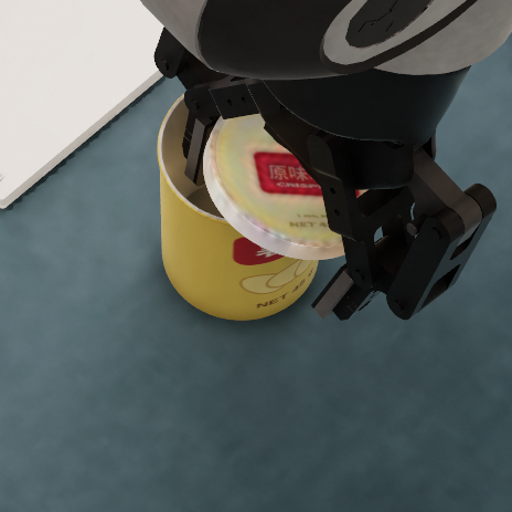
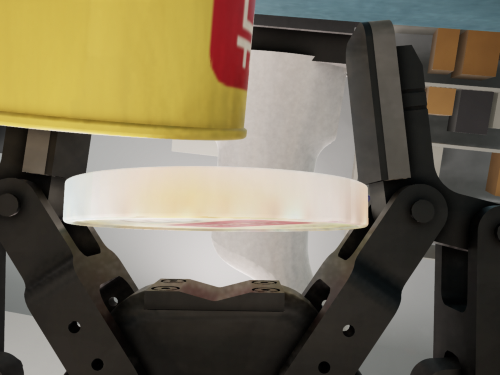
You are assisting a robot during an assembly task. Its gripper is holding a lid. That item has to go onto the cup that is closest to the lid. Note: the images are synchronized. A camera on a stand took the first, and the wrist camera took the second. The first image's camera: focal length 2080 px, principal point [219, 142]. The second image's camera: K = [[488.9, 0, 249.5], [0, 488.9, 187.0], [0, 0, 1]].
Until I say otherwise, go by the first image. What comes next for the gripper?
Swing the lid's tail end 14 deg left and 8 deg towards the camera, pivoting on its leading end. Shift the lid 19.4 mm left and 20.4 mm away from the camera. Then slide it straight on.
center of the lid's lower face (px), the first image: [294, 179]
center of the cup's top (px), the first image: [245, 146]
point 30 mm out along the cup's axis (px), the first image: [247, 105]
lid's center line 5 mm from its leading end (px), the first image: [298, 172]
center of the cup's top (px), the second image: [105, 125]
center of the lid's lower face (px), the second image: [219, 189]
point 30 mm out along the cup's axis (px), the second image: [99, 246]
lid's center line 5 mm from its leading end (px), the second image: [218, 210]
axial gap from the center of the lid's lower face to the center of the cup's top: 13.2 mm
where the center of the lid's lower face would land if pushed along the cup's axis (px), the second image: [223, 136]
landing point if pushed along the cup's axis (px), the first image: [293, 197]
